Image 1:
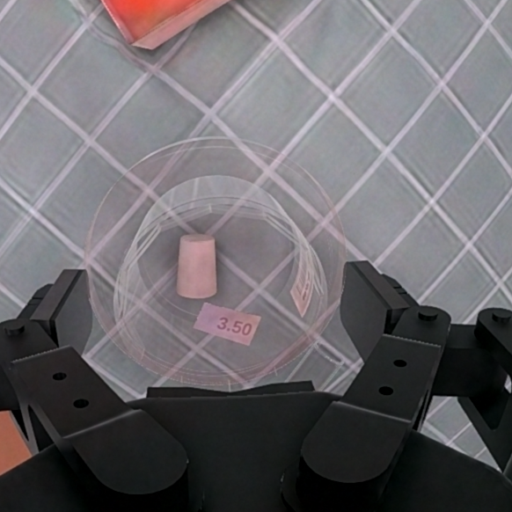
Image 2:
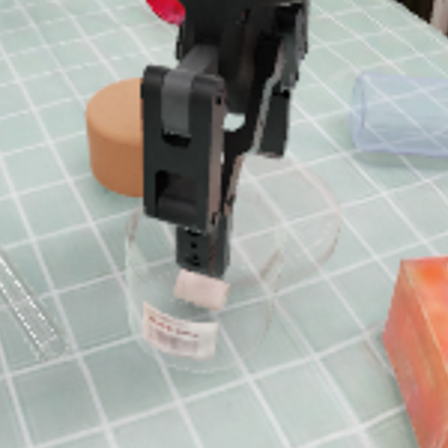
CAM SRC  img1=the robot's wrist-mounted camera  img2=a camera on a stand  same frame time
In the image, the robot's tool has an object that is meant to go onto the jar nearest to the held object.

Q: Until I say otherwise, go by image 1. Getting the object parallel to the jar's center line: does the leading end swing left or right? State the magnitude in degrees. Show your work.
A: Leading end at (215, 264)
10 mm back along its center line: (216, 275)
If it were straight, that would be at (216, 275)
The difference has a component of 0.2 px right
At about 3.29 px/mm, that's 0.2 / 3.29 = 0.1 mm
Its rear end leans asin(0.1 / 10) = 1° that way, so its leading end points left
Answer: Right, 1°
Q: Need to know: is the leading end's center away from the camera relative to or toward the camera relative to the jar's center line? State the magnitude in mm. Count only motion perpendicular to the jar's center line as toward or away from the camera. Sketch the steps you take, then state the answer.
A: Image 1: leading end at (215, 264), jar at (221, 309)
Image 2: leading end at (251, 221), jar at (206, 227)
Let g be the gap along the axis, d the offset away from image 1's camera, and s the offset to the right in image 1
s ≈ -0.4 mm
In image 1 it looks -15.0 mm out along the axis: 0.44 g + 0.9 d = -15.0
In image 2 it looks 4.2 mm out along the axis: 0.73 g + 0.17 d - 0.66 s = 4.2
Solving: g = 10.5 mm, d = -21.8 mm
Answer: Toward, 21.8 mm
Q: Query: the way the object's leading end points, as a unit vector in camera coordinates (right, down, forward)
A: [0.04, -0.16, 0.99]
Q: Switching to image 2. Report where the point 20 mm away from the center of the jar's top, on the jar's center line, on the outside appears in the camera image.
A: (207, 196)
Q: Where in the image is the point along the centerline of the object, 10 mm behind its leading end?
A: (253, 205)
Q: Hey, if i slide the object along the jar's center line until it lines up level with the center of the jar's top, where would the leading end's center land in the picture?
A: (249, 237)
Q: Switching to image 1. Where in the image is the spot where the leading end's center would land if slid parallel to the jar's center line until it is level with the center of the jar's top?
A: (214, 253)
